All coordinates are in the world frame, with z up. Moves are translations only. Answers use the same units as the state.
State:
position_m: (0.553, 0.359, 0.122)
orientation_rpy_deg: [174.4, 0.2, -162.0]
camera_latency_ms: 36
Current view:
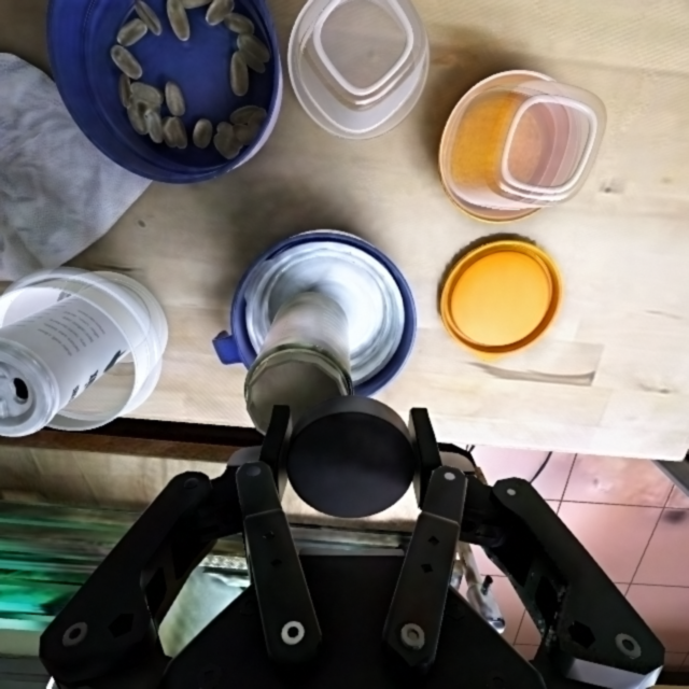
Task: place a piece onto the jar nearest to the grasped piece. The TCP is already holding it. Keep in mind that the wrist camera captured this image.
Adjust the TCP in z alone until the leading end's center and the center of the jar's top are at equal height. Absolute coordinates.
(0.553, 0.359, 0.105)
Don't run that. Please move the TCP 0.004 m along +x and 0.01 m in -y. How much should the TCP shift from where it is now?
(0.004, -0.010, 0.000)
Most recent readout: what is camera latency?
36 ms
